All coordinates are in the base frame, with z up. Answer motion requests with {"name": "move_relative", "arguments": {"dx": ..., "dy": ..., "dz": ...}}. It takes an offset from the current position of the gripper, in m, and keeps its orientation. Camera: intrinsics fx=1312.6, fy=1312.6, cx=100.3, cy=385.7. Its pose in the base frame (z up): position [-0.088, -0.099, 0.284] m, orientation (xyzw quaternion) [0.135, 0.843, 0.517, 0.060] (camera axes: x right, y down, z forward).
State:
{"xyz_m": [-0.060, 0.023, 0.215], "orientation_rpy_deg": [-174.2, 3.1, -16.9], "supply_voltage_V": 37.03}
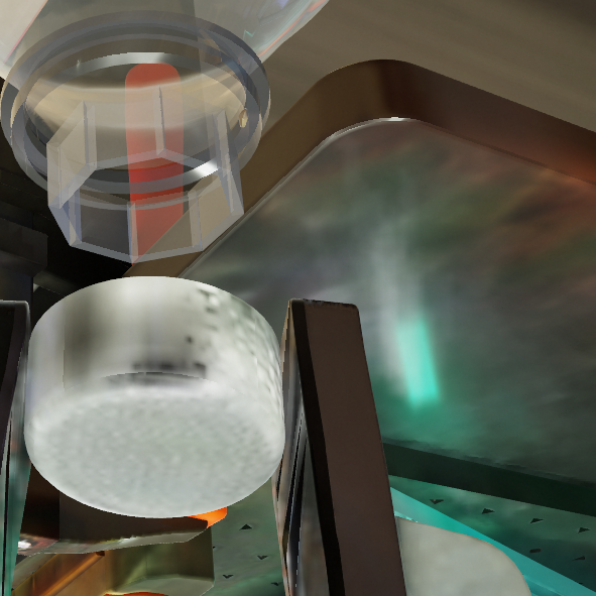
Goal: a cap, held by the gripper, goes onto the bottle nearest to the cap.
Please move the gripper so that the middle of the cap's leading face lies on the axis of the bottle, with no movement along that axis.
{"name": "move_relative", "arguments": {"dx": 0.000, "dy": 0.000, "dz": 0.000}}

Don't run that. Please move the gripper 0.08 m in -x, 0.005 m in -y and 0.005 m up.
{"name": "move_relative", "arguments": {"dx": -0.080, "dy": -0.005, "dz": 0.005}}
